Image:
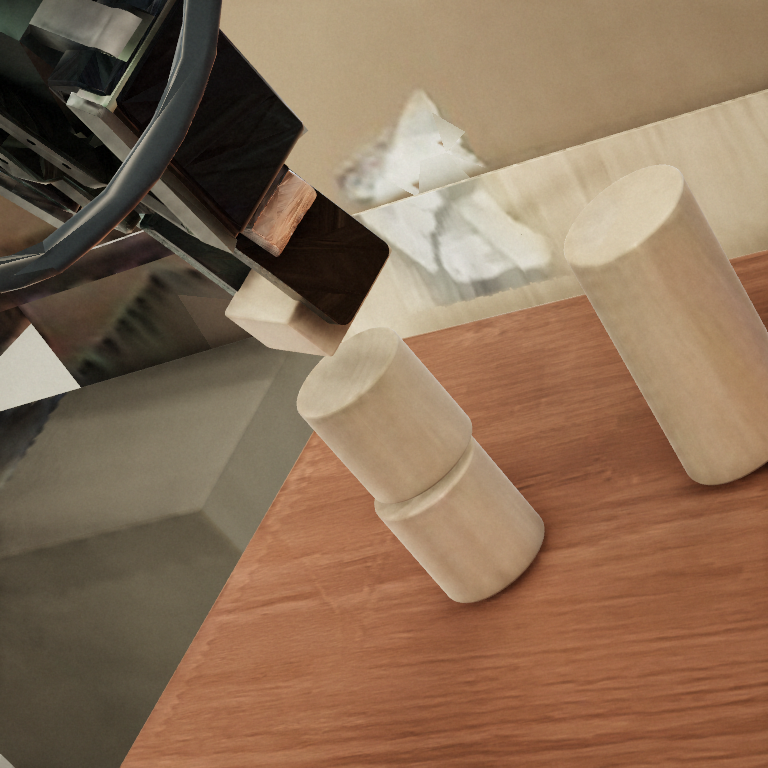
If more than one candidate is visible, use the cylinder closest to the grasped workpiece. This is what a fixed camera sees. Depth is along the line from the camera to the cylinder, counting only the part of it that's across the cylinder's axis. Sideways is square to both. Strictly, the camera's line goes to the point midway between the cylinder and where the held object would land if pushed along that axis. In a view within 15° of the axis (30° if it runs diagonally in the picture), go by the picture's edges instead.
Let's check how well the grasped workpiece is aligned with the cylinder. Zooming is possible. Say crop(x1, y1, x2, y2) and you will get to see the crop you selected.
crop(200, 190, 470, 460)
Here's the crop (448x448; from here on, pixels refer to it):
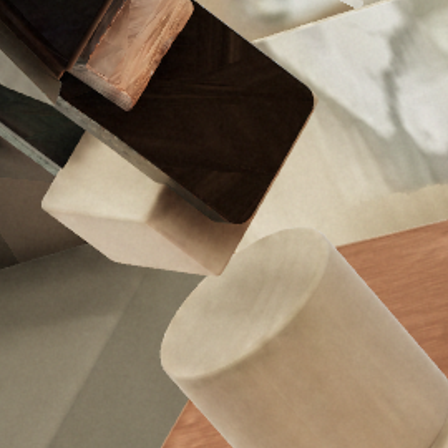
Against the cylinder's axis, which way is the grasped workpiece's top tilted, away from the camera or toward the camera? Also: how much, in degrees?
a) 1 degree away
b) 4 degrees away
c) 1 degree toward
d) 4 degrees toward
d
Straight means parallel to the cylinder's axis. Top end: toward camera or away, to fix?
away
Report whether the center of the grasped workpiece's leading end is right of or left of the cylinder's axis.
right
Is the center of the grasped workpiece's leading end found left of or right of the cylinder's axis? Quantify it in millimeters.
8 mm right
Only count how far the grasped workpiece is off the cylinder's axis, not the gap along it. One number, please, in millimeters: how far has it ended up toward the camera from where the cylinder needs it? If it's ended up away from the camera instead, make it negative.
-1 mm
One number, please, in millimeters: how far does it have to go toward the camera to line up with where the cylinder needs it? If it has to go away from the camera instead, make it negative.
+1 mm
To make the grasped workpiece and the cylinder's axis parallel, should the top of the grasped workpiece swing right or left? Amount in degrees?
11 degrees right
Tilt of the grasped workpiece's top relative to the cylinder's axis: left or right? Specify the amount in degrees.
11 degrees left
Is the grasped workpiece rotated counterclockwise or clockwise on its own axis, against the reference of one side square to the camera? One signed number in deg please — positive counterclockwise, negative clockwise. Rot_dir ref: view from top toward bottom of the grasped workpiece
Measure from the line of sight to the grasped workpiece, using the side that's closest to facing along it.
15
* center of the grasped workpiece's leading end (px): (217, 180)
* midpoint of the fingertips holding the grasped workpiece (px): (208, 155)
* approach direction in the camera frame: [0.59, 0.68, 0.44]
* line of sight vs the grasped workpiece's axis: 63 degrees
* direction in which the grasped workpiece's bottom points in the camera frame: [0.71, 0.52, 0.48]
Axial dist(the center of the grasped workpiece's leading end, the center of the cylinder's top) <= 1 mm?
no
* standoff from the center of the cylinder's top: 15 mm
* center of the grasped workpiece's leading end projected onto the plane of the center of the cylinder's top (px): (284, 257)
